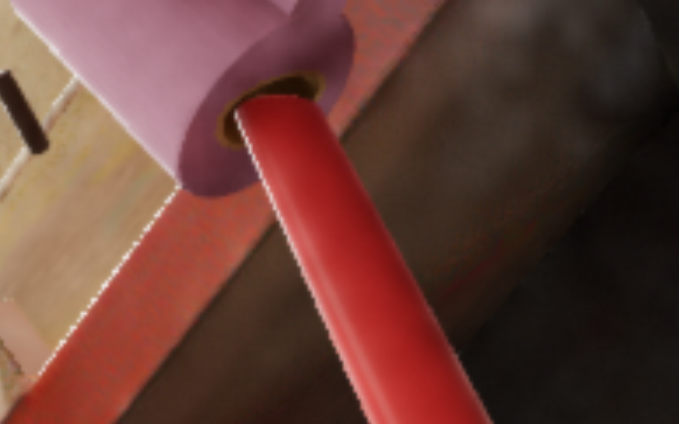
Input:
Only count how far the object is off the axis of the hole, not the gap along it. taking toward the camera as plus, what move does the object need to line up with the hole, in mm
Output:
-4 mm
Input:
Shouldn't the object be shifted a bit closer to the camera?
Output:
No
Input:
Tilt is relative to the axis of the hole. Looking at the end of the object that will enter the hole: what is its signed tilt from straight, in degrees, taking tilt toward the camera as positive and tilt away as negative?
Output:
-6°
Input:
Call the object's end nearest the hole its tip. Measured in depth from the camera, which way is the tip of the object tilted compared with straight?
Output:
Away from the camera
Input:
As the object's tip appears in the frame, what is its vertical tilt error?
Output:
Tip tilted up
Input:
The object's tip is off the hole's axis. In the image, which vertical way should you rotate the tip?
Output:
Down
